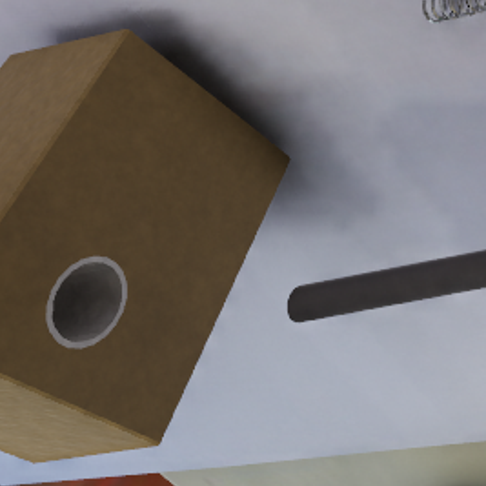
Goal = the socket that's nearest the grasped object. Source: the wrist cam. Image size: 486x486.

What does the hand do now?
Shift the grasped object 4.6 mm toward the top of the picture. Then guide it straight in.
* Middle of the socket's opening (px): [88, 301]
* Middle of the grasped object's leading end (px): [300, 303]
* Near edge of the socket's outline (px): [52, 306]
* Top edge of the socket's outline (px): [93, 261]
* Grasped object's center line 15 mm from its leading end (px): [404, 284]
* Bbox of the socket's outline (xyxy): [52, 262, 122, 342]
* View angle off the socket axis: 41°
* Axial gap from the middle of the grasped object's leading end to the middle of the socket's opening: 33.8 mm
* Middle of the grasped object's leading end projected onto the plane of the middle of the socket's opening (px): [79, 340]
